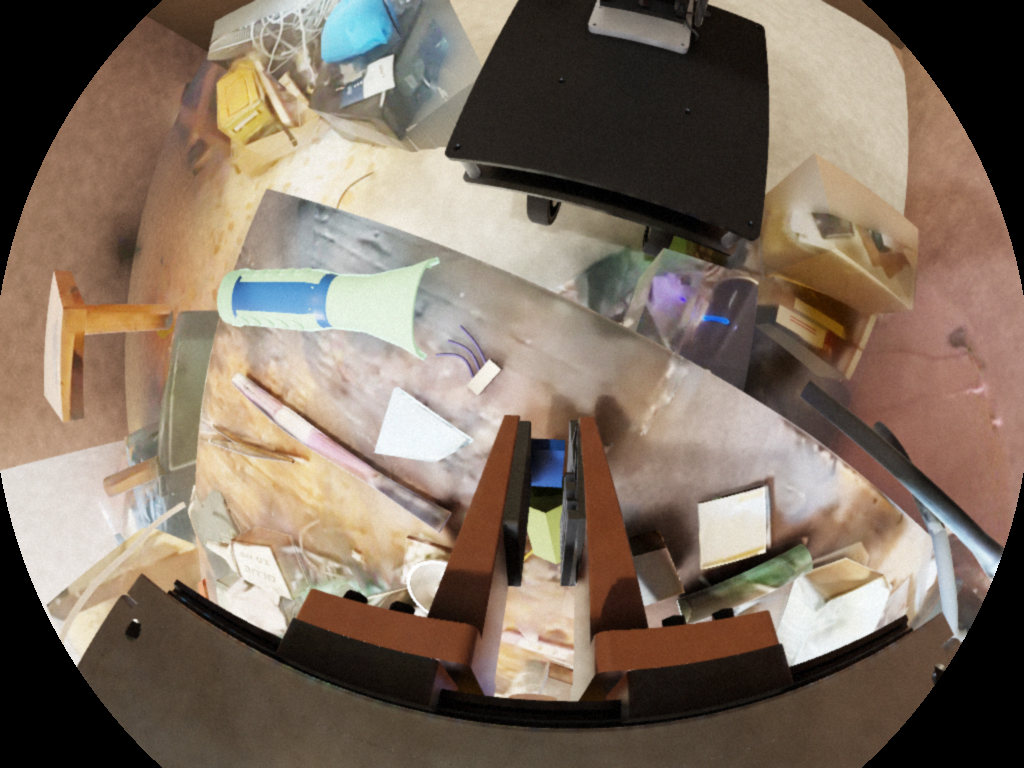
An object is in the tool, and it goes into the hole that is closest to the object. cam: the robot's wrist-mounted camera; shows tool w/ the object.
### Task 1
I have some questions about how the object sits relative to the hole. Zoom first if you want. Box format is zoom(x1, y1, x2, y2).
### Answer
zoom(490, 400, 610, 520)
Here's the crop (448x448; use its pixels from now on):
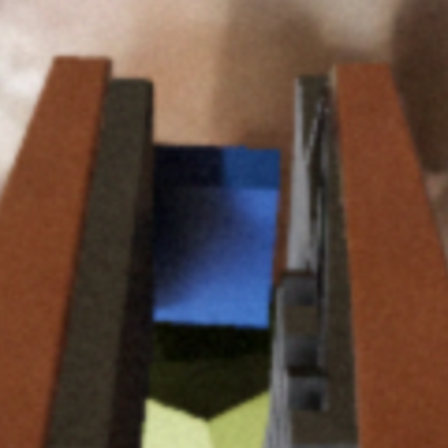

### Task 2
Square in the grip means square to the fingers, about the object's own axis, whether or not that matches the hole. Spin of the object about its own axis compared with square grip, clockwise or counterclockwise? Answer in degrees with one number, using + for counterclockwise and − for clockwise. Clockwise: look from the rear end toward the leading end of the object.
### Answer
-2

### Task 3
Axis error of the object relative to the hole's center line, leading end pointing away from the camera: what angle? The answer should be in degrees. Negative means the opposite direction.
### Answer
13

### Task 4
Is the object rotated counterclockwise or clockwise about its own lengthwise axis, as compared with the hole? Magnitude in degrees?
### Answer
2 degrees clockwise

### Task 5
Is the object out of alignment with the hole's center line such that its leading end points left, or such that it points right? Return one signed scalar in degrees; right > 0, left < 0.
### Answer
-7

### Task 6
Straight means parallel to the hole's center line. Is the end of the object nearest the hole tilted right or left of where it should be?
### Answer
left

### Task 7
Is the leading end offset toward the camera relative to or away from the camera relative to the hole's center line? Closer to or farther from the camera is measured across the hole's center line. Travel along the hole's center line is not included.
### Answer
Toward

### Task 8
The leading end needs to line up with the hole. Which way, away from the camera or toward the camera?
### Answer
Away

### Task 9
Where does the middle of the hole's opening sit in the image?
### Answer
(212, 340)

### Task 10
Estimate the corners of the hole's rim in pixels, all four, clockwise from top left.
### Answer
(154, 326), (272, 317), (272, 354), (150, 363)

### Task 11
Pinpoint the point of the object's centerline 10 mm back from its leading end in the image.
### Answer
(210, 232)

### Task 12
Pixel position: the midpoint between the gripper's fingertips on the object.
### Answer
(218, 211)

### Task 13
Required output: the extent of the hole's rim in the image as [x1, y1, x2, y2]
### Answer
[150, 317, 272, 363]

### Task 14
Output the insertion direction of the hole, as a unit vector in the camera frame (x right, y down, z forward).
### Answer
[0.20, 0.88, 0.44]

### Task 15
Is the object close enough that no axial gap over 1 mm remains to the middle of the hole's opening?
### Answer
No

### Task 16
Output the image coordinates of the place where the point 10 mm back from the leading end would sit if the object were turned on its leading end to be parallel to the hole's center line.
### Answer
(190, 214)

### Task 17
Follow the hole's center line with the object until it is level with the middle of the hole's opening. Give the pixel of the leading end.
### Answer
(218, 354)
